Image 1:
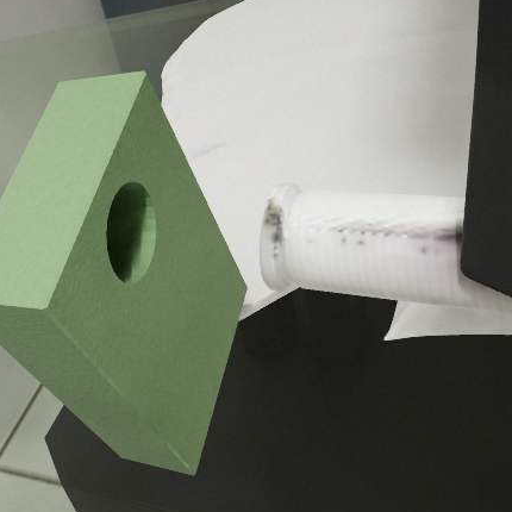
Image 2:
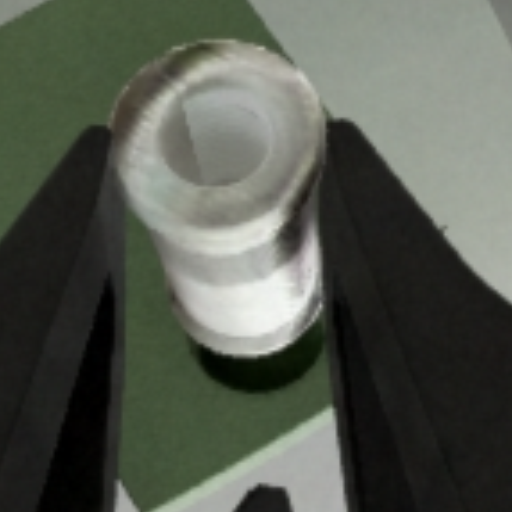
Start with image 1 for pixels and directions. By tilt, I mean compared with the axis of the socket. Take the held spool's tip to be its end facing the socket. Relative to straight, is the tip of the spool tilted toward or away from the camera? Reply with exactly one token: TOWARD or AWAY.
TOWARD

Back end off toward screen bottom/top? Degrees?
Toward screen bottom, 3°

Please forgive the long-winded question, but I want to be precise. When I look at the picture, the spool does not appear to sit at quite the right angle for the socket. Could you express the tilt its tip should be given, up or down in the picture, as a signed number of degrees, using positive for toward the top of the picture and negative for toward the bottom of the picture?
-3°

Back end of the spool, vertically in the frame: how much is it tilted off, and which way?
3°, down
